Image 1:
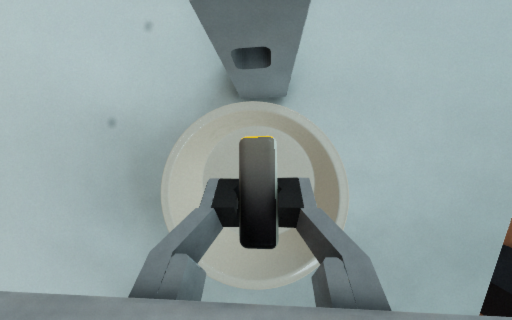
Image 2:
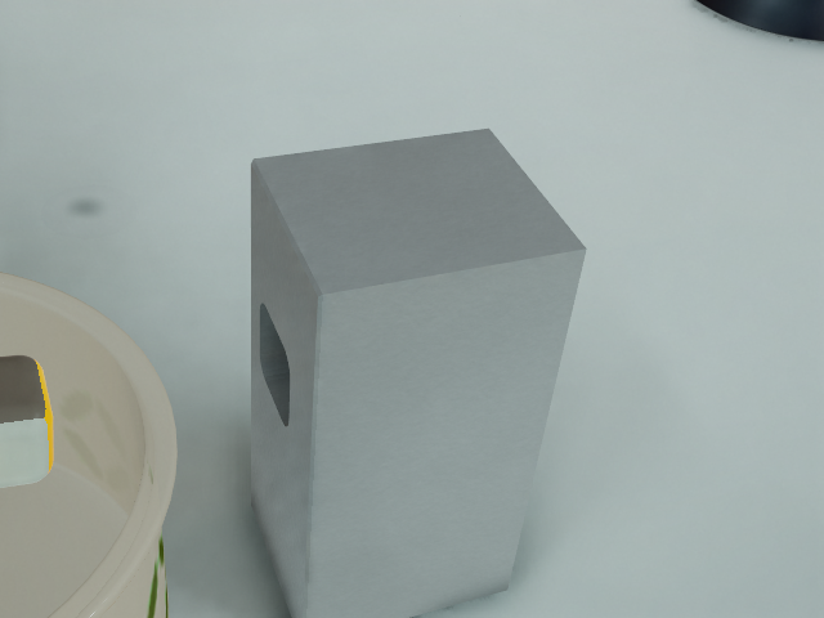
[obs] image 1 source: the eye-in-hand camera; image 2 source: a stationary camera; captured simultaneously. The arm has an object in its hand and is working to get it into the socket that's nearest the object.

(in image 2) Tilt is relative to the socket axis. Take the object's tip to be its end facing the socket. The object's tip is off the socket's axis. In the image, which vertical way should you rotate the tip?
Up
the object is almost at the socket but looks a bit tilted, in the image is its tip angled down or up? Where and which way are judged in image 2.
its tip is angled down.
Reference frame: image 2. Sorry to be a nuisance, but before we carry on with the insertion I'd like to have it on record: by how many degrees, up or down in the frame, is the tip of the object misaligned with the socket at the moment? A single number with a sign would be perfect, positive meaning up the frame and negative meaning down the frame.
-4.0°
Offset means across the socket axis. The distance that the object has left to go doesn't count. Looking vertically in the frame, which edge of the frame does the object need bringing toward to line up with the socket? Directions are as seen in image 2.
The top edge
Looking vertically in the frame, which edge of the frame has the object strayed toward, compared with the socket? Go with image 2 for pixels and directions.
The bottom edge
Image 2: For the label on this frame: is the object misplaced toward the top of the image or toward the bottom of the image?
Bottom
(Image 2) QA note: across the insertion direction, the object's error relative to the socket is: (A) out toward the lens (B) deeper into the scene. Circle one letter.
A
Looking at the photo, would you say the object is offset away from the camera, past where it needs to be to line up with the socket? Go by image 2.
No
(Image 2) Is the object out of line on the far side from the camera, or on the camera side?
On the camera side, 2.3 mm.
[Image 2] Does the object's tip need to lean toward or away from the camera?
It needs to lean toward the camera.
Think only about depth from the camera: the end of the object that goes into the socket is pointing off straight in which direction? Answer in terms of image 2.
Away from the camera
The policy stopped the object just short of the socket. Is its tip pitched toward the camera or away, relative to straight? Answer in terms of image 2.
Its tip is pitched away from the camera.
